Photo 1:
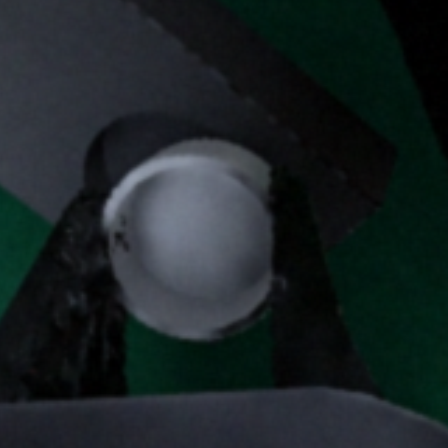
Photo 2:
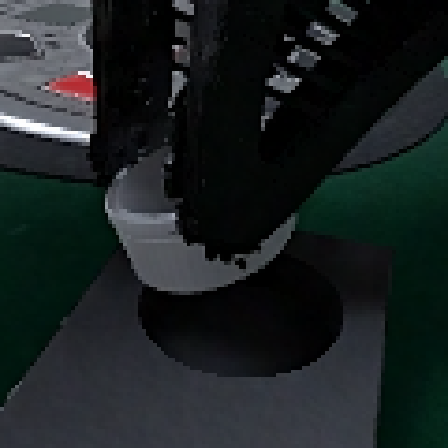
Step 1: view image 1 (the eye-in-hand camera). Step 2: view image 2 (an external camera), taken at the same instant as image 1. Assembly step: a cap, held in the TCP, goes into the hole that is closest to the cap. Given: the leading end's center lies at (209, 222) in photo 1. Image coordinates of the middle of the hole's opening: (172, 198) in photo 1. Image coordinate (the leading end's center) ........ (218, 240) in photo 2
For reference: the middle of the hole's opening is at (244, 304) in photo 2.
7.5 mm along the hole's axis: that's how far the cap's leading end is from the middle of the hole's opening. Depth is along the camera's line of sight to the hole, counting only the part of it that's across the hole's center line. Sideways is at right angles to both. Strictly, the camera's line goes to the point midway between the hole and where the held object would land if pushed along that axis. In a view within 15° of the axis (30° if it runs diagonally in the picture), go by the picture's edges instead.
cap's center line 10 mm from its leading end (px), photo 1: (198, 239)
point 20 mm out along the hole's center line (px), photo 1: (130, 264)
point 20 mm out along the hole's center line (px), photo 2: (256, 206)
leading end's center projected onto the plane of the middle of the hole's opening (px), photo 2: (214, 274)
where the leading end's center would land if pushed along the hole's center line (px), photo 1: (222, 198)
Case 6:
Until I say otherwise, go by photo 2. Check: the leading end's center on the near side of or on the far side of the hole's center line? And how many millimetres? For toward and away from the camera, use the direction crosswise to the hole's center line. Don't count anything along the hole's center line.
8.0 mm to the far side
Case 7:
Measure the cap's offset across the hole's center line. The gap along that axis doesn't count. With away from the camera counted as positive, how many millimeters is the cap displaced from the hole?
8.0 mm
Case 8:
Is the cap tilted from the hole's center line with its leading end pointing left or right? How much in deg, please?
22° right
